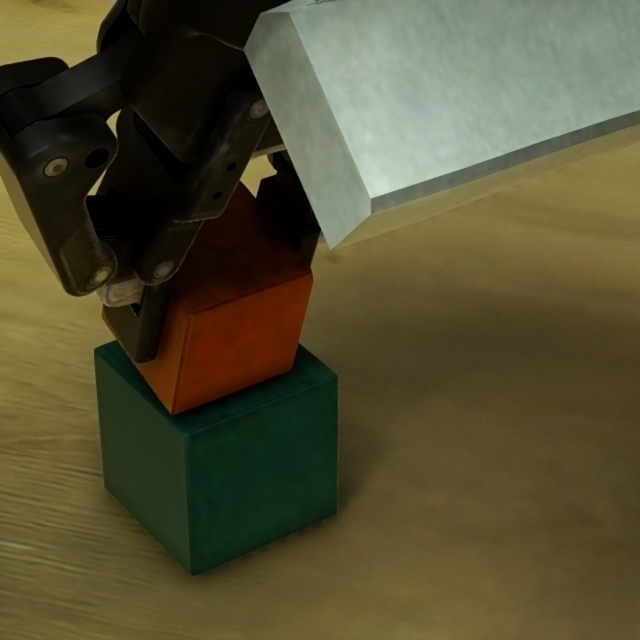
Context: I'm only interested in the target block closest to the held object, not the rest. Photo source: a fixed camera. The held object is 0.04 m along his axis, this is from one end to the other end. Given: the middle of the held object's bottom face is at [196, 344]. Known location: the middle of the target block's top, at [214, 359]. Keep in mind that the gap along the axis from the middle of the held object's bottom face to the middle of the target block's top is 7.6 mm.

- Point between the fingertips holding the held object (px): [197, 316]
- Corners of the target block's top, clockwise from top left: [91, 347], [241, 292], [340, 372], [184, 434]
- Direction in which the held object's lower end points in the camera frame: [-0.18, 0.67, 0.72]
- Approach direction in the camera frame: [-0.01, 0.84, 0.55]
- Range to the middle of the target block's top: 51.7 cm
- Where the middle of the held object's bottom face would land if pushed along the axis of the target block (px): [196, 366]
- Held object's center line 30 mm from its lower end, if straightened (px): [192, 250]
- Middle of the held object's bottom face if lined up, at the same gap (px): [213, 336]
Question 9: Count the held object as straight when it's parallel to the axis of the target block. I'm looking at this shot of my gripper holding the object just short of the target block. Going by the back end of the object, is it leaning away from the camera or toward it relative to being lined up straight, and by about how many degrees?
Toward the camera, 15°
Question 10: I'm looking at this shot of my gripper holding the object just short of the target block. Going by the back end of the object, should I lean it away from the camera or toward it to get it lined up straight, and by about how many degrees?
Away from the camera, 15°
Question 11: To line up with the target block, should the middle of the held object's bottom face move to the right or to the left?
Right
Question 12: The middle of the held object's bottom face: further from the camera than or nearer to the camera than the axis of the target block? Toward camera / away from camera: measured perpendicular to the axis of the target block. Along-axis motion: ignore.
Nearer
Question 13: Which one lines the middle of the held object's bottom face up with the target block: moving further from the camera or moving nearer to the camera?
Further
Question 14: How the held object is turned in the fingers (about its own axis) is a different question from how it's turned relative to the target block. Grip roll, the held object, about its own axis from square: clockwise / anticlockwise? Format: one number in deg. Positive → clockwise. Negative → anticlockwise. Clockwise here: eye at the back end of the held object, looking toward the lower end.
-1
